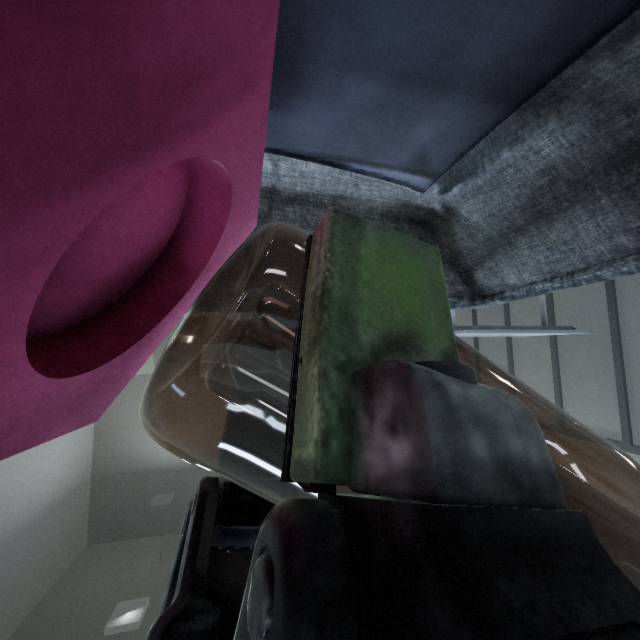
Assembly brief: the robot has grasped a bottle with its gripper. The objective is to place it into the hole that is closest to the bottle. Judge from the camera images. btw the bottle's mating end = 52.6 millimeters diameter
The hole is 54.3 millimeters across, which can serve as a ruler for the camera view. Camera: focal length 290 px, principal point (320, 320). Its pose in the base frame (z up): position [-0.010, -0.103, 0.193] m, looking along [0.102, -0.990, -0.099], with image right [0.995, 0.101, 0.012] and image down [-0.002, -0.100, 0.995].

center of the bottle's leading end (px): (211, 313)
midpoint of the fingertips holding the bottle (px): (312, 302)
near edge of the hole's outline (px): (87, 224)
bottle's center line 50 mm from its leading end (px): (393, 423)
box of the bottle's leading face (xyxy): [130, 217, 270, 414]
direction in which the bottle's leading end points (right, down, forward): [-0.83, -0.54, -0.16]
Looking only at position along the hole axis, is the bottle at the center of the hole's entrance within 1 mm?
no
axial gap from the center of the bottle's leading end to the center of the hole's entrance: 15 mm
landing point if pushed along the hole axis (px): (151, 271)
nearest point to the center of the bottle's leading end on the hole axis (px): (215, 312)
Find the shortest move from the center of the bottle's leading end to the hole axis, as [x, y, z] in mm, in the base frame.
[0.0, -2.8, -0.5]
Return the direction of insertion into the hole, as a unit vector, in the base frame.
[-0.81, 0.11, -0.57]
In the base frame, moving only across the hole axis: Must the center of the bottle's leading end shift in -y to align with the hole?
yes
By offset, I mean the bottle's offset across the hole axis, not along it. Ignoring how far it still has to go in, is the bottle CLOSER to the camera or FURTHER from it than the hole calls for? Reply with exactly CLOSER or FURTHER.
CLOSER
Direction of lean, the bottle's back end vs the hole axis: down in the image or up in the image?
up
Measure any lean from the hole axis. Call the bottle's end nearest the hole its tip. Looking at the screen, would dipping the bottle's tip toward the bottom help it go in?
No
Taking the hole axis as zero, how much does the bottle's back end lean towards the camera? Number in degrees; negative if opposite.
-1
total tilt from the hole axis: 3 degrees
